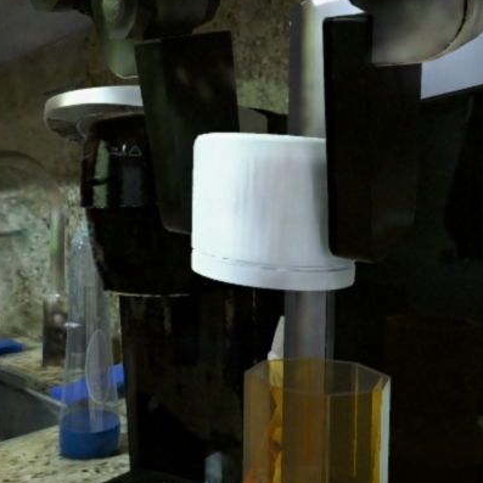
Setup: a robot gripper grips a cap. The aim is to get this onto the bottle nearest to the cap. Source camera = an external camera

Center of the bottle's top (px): [316, 374]
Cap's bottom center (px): [271, 273]
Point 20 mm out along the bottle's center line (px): [318, 263]
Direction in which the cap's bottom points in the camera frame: [-0.07, 0.98, 0.17]
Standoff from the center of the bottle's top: 18 mm
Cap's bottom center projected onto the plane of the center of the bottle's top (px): [270, 364]
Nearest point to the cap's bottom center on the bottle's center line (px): [318, 276]

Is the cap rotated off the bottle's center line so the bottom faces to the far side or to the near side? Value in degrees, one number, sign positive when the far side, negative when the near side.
+6

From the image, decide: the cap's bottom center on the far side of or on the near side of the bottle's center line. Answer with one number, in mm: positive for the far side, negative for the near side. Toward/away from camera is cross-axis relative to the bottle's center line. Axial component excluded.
+5

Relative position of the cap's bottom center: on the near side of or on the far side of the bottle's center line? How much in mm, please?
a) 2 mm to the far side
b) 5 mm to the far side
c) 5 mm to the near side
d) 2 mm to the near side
b

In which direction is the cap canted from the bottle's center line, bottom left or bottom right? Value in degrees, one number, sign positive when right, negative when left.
-5

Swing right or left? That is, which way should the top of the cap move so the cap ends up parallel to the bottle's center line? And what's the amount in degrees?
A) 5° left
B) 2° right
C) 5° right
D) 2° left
A
